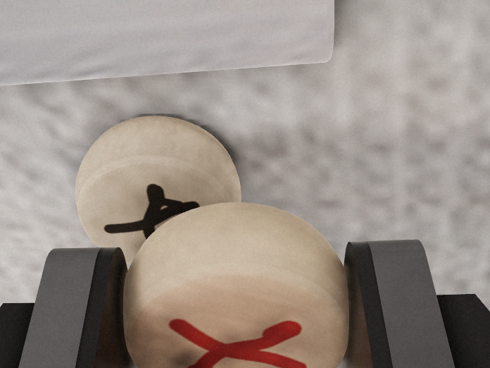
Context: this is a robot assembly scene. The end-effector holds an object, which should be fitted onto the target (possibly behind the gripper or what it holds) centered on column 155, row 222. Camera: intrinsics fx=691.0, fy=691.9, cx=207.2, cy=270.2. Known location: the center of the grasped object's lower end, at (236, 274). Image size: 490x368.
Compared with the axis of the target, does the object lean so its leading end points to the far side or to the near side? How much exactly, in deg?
Far side, 4 deg
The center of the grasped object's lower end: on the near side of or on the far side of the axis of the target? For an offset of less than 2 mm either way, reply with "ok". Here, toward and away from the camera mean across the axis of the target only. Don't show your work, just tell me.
Near side
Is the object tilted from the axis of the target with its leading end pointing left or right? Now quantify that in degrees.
0 deg
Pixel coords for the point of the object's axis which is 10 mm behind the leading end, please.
(235, 342)
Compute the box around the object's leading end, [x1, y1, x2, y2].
[133, 195, 340, 338]
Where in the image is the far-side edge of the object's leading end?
(226, 338)
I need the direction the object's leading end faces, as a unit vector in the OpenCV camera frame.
[0.03, -0.72, 0.70]
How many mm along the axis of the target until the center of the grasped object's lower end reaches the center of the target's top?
20.1 mm
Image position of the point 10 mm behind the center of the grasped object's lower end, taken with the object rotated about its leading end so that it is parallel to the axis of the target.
(234, 346)
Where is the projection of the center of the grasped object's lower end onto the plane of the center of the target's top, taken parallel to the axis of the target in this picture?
(238, 160)
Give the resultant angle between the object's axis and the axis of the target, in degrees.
4 deg
